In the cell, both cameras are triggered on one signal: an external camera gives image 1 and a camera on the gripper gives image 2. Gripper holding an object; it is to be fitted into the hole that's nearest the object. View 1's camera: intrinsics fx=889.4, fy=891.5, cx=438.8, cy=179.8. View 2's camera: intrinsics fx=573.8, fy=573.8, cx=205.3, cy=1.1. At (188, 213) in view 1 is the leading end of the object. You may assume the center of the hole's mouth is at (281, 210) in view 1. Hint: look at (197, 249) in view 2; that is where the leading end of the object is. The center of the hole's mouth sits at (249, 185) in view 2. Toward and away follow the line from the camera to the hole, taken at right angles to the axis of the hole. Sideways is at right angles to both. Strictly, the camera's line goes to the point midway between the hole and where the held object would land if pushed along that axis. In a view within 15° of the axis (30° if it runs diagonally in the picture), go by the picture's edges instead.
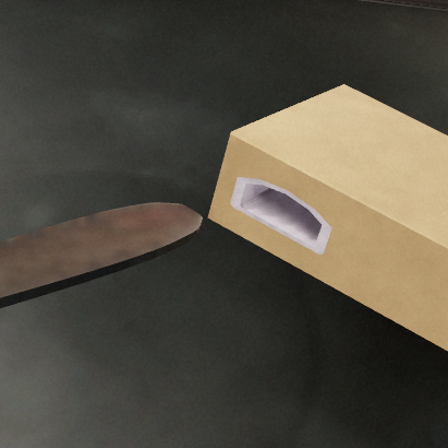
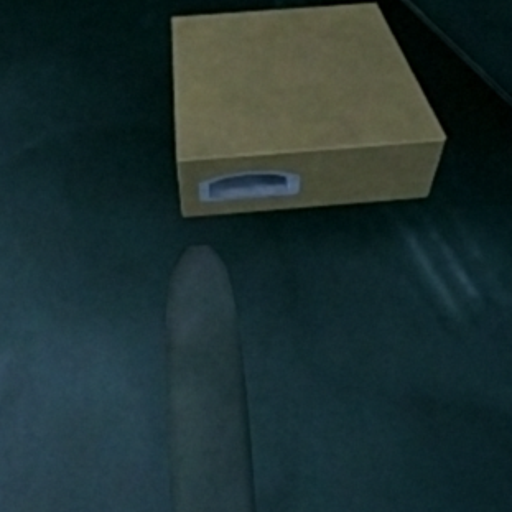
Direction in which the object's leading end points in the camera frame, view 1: [0.30, -0.13, 0.95]
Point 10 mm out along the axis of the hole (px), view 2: (257, 235)
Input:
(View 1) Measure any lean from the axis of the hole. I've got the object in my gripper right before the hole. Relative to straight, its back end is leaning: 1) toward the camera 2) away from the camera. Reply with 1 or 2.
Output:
1
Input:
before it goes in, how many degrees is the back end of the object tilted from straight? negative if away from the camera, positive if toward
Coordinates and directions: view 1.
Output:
+8.2°
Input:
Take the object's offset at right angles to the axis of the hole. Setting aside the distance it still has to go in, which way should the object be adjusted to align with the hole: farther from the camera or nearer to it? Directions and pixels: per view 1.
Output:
Nearer
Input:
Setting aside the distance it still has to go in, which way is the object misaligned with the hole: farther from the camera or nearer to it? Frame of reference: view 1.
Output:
Farther
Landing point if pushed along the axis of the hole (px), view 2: (194, 196)
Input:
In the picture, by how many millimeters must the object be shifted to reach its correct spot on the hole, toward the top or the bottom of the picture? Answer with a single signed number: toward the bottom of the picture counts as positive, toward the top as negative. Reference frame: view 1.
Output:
+7 mm
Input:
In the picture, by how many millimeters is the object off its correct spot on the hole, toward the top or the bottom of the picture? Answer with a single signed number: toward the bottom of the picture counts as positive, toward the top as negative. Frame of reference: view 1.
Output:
-7 mm
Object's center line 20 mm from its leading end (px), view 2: (204, 368)
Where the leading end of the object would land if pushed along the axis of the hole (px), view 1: (227, 193)
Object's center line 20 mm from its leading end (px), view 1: (105, 238)
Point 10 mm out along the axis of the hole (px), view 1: (247, 231)
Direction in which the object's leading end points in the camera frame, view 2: [-0.06, -0.43, 0.90]
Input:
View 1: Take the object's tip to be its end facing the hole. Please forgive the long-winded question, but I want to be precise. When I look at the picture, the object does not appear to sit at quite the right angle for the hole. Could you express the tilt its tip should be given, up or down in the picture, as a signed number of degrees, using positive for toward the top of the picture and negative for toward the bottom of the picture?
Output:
+6.2°
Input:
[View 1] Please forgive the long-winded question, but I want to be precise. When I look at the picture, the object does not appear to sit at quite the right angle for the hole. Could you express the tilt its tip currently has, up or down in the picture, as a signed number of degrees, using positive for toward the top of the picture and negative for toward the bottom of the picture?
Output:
-6.2°
